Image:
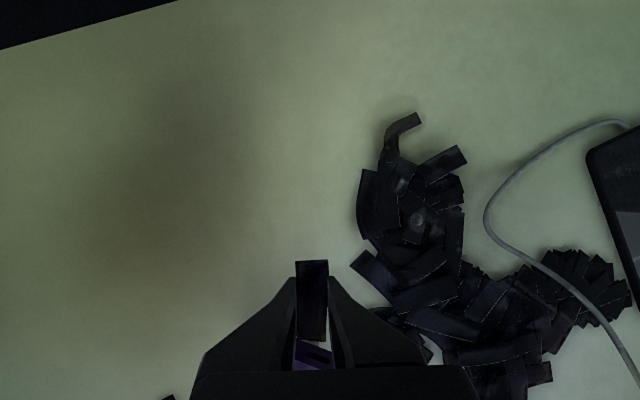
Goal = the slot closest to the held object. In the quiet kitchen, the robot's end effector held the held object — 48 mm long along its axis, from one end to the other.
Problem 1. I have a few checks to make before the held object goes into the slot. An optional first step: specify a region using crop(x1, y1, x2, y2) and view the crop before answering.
crop(230, 230, 400, 400)
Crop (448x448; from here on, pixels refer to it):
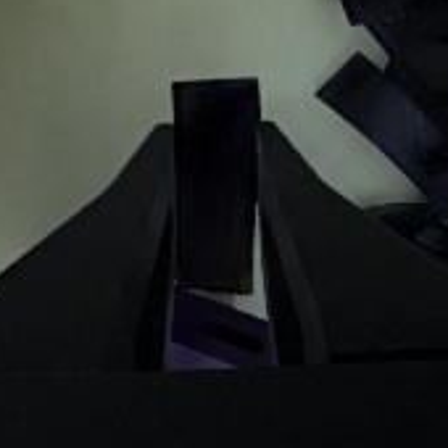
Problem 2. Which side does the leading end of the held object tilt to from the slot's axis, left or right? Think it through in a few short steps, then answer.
Leading end at [214, 292]
30 mm back along its center line: [219, 163]
If it were straight, that would be at [260, 173]
The difference has a component of 41.8 px left
At about 5.47 px/mm, that's 41.8 / 5.47 = 7.6 mm
Its rear end leans asin(7.6 / 30) = 15° that way, so its leading end points right
=> Right
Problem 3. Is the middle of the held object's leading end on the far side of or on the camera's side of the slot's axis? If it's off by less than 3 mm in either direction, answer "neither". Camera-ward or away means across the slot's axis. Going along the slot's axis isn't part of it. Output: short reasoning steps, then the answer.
Leading end at [214, 292], slot at [219, 331]
Gap along the axis ≈ 2.9 mm
Pushed straight in, it lands at [210, 302]
Its miss has a component of 22.2 px away from the camera
Scale that way ≈ 3.92 px/mm
Offset = 22.2 / 3.92 = 5.7 mm
=> Far side
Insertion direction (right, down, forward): [-0.29, 0.88, 0.38]
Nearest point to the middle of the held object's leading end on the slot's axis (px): [223, 320]
